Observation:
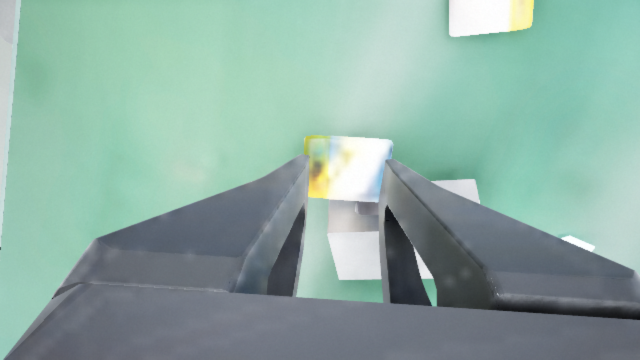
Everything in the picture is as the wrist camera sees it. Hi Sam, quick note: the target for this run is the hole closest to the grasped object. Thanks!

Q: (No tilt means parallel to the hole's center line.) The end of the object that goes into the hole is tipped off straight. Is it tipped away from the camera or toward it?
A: toward
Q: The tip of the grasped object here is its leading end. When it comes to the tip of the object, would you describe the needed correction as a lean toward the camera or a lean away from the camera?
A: Away
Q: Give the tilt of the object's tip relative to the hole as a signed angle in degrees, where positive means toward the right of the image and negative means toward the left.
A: -10°
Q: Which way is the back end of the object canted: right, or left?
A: It's canted right.
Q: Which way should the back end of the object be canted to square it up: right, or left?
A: It should be canted left.
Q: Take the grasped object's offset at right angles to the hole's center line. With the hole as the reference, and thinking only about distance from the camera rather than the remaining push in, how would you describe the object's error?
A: Further from the camera than the target
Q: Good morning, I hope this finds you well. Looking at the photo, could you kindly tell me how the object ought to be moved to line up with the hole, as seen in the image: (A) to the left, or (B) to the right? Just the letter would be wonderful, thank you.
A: B
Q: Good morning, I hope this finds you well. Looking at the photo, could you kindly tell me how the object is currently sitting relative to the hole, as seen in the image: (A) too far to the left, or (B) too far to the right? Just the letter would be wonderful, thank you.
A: A
